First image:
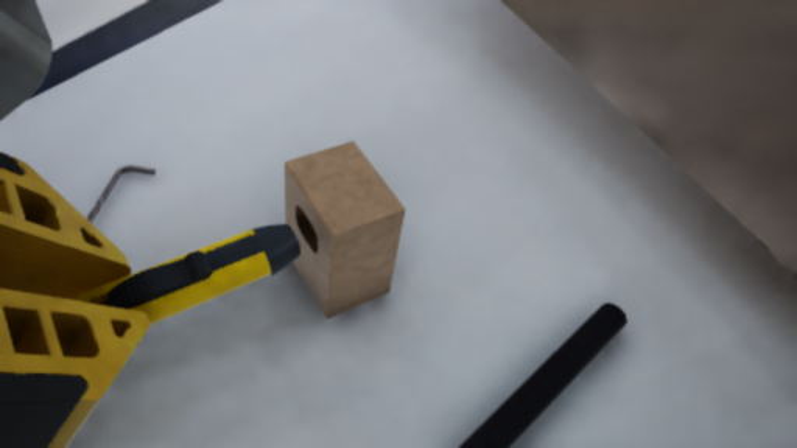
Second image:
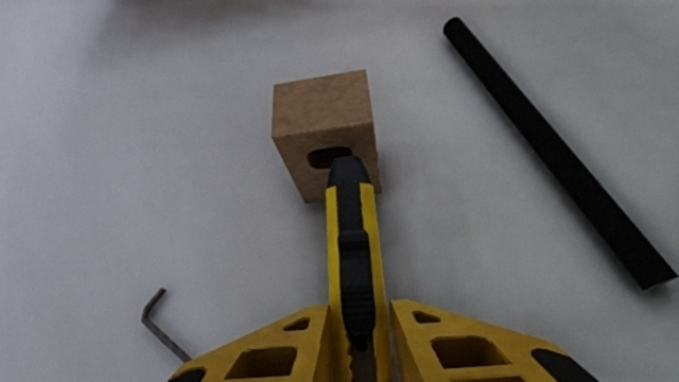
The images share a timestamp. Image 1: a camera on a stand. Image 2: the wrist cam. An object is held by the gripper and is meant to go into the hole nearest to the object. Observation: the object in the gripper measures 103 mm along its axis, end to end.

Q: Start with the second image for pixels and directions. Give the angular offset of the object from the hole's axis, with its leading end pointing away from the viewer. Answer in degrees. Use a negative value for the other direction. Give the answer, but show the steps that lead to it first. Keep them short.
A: Leading end at [347, 162]
50 mm back along its center line: [359, 331]
If it were straight, that would be at [363, 328]
The difference has a component of 3.5 px away from the viewer
At about 0.75 px/mm, that's 3.5 / 0.75 = 4.7 mm
Its back end leans asin(4.7 / 50) = 5° that way, so its leading end points toward the viewer
So: -5
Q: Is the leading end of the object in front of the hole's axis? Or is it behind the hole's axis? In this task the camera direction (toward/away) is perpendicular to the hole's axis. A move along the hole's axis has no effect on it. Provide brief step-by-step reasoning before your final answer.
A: The second image: leading end at [347, 162], hole at [330, 158]
The first image: leading end at [295, 239], hole at [306, 229]
Let g be the gap along the axis, d the offset away from the second image's camera, and s the offset to the right in the second image
s ≈ 5.6 mm
In the second image it looks 1.5 mm out along the axis: 0.81 g + 0.59 d - 0.02 s = 1.5
In the first image it looks 1.6 mm across the axis (down is positive): 0.51 d + 0.86 s = 1.6
Solving: g = 6.6 mm, d = -6.3 mm
So: In front
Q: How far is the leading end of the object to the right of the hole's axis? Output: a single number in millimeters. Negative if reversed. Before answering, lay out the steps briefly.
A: Leading end at [347, 162], hole at [330, 158]
Gap along the axis ≈ 6.7 mm
Pushed straight in, it lands at [346, 145]
Its miss has a component of 17.0 px to the right
Scale that way ≈ 3.01 px/mm
Offset = 17.0 / 3.01 = 5.6 mm
So: 5.6
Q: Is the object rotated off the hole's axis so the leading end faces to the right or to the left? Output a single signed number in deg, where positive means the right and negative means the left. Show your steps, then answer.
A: Leading end at [347, 162]
50 mm back along its center line: [359, 331]
If it were straight, that would be at [363, 328]
The difference has a component of 3.0 px to the left
At about 4.0 px/mm, that's 3.0 / 4.0 = 0.8 mm
Its back end leans asin(0.8 / 50) = 1° that way, so its leading end points to the right
So: 1
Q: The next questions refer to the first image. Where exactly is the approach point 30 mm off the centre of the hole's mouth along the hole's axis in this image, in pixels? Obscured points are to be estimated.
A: [211, 263]
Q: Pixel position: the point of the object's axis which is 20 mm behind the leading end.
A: [228, 265]
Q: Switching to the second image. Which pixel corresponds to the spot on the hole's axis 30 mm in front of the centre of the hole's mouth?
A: [335, 239]
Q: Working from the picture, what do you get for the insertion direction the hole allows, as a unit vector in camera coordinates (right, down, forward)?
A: [-0.06, -0.85, 0.52]
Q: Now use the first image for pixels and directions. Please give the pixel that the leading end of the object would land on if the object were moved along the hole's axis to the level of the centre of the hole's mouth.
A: [316, 231]
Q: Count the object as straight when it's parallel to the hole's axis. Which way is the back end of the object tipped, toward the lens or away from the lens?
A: Away from the lens
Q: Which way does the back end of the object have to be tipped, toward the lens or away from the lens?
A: Toward the lens
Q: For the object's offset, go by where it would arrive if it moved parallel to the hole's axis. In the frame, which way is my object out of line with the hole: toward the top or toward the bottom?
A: bottom
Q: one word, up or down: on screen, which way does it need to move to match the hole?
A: up
